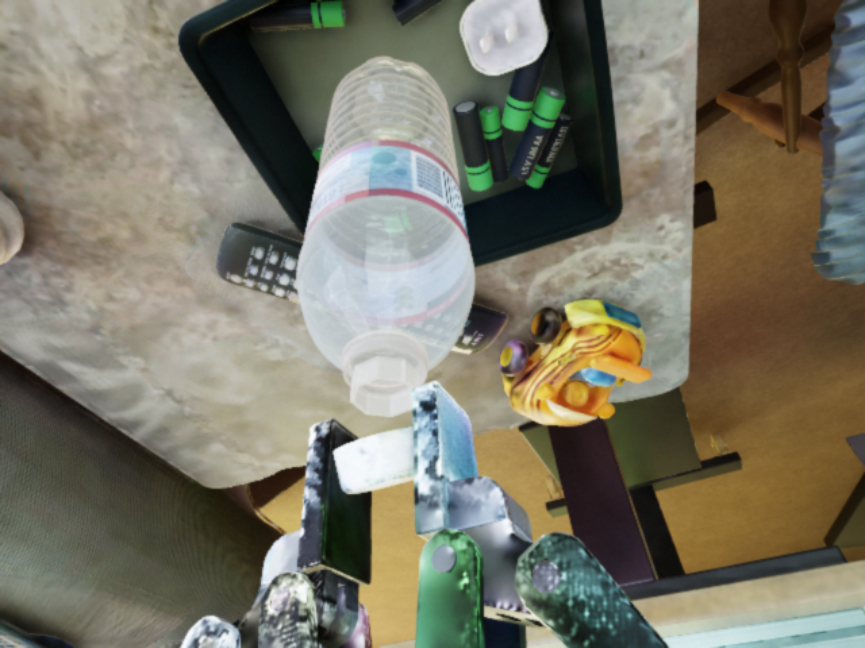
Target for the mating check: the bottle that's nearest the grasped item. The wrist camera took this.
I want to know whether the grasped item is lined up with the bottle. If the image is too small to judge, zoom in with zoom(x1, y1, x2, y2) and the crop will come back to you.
zoom(300, 260, 540, 500)
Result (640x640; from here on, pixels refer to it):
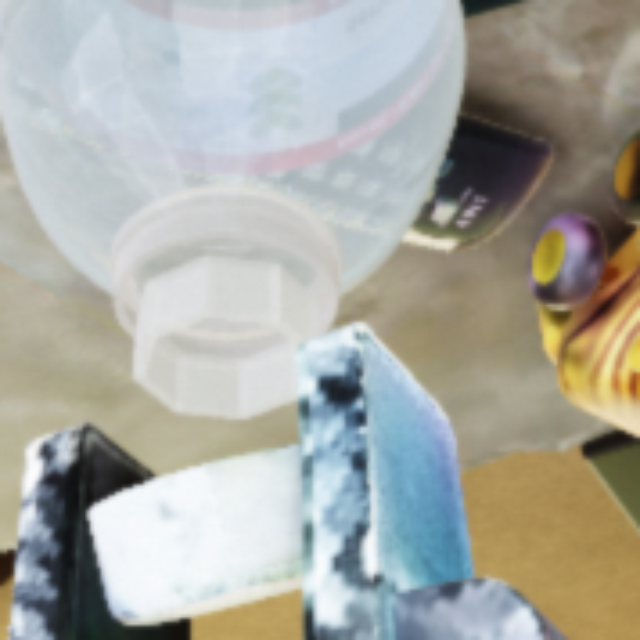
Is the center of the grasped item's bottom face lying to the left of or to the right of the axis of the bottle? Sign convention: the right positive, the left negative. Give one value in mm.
0.3
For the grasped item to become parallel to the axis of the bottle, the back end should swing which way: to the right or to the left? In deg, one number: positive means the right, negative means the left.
-14
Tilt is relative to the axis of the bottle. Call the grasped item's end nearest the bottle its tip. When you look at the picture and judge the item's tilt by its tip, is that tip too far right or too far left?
The tip is too far left.
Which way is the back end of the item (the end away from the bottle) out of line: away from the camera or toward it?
Away from the camera
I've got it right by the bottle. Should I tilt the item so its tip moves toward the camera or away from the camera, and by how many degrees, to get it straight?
Tip away from the camera, 24°
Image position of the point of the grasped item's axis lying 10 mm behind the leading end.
(250, 583)
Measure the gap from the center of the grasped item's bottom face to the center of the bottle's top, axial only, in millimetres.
22.5 mm
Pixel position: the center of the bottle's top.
(225, 367)
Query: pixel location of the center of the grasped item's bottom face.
(226, 478)
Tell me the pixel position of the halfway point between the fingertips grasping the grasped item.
(247, 431)
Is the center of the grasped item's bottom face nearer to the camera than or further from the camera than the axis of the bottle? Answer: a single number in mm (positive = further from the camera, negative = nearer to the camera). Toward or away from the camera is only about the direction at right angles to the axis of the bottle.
-13.4
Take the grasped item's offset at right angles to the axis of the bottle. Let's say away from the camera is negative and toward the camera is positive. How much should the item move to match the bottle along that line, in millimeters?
-13.4 mm
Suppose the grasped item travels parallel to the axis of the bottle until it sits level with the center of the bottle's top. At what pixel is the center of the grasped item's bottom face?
(229, 293)
